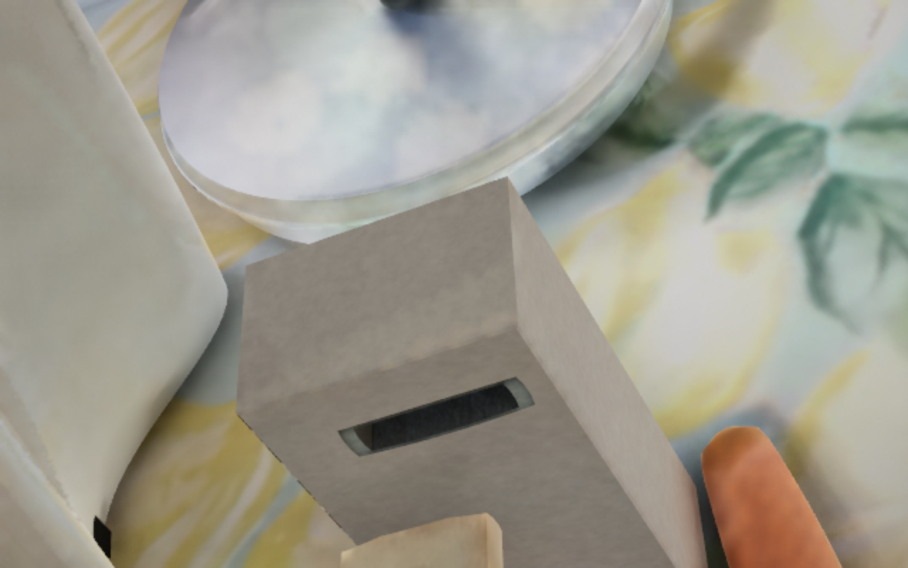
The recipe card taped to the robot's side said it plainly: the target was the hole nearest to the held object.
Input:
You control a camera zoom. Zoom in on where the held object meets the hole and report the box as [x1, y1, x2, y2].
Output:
[210, 178, 600, 568]
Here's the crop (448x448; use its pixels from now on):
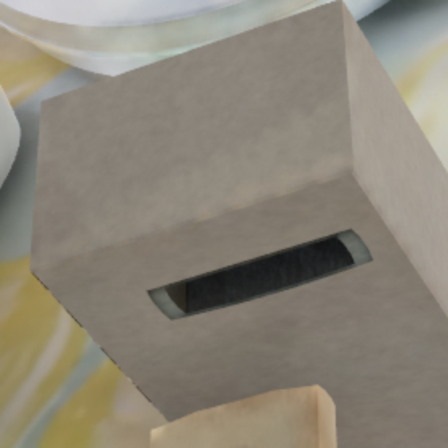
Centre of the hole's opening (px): [260, 277]
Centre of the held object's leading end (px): [241, 409]
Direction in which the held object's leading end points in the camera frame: [0.00, -0.72, 0.69]
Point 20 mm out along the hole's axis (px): [263, 392]
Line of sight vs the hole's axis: 53 degrees
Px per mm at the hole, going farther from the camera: 4.2
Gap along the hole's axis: 20.1 mm
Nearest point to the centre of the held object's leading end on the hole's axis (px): [263, 393]
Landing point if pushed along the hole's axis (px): [239, 294]
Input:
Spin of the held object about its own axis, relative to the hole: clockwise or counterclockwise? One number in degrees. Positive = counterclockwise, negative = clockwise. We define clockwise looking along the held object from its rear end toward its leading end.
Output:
+1
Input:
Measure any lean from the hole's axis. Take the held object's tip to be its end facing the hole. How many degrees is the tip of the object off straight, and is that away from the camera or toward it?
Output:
2°, away from the camera
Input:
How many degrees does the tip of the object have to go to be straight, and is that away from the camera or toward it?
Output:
2°, toward the camera
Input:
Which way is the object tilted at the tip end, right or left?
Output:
Right
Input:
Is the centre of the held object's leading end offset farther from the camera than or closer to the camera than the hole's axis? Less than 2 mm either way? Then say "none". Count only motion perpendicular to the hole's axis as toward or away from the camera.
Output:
Farther
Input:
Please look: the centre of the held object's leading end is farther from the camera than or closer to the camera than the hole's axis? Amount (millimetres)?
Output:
Farther, 3.9 mm
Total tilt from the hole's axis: 2 degrees
